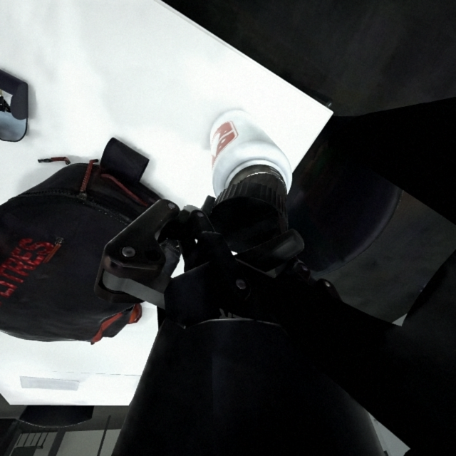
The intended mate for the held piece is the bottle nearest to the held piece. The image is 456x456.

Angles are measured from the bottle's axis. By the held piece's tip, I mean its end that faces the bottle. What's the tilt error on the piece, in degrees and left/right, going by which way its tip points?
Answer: 16° right
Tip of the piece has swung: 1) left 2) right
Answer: 2
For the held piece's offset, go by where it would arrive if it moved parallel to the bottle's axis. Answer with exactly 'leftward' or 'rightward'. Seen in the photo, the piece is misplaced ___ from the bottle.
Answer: leftward
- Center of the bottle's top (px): (258, 199)
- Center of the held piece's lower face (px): (249, 213)
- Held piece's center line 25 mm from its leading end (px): (246, 231)
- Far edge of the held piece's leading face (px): (258, 238)
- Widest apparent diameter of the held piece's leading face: 73 px
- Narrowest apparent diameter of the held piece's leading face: 57 px
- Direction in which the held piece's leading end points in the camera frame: [0.19, -0.68, 0.71]
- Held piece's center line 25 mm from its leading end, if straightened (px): (254, 230)
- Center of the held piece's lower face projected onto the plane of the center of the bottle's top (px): (246, 204)
